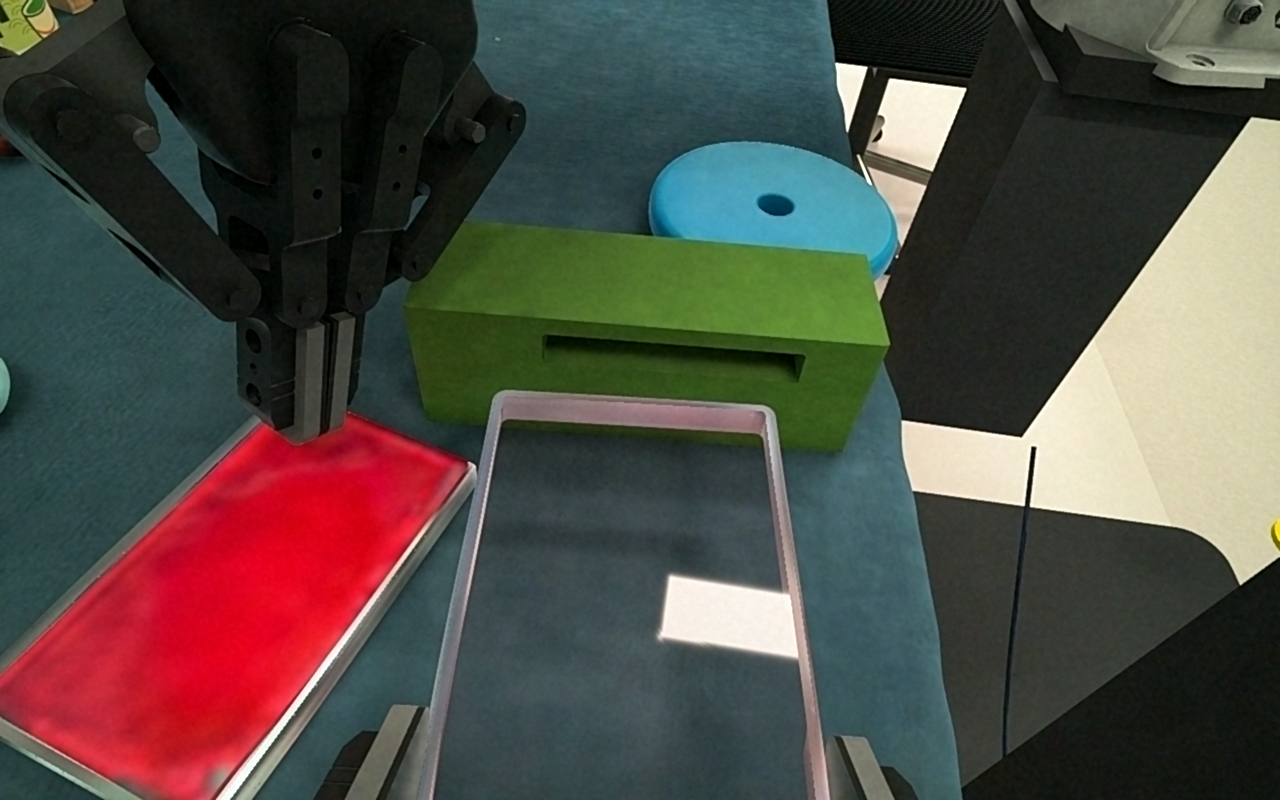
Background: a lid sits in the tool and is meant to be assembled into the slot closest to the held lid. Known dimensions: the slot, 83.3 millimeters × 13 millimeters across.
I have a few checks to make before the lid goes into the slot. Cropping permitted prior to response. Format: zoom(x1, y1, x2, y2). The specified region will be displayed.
zoom(290, 80, 1010, 800)
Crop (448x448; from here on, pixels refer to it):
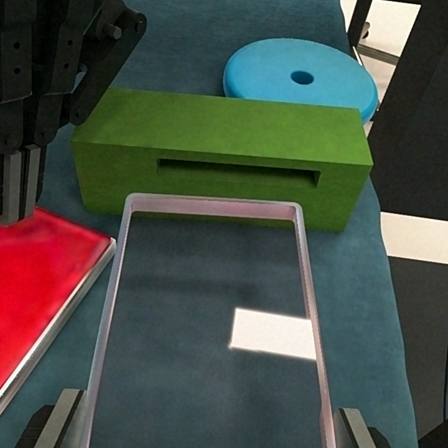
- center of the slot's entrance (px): [238, 173]
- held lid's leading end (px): [214, 204]
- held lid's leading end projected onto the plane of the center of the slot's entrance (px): [215, 171]
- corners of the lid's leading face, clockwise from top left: [129, 190], [299, 200], [294, 217], [131, 208]
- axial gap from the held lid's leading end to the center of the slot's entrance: 22.1 mm
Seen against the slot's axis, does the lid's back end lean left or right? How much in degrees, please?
right, 1°
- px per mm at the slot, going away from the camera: 1.4
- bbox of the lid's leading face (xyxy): [129, 190, 299, 217]
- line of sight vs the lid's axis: 48°
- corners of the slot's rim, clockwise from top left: [156, 157], [321, 171], [316, 188], [157, 176]
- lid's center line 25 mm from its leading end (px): [213, 246]
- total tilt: 1°
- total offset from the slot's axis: 11.4 mm
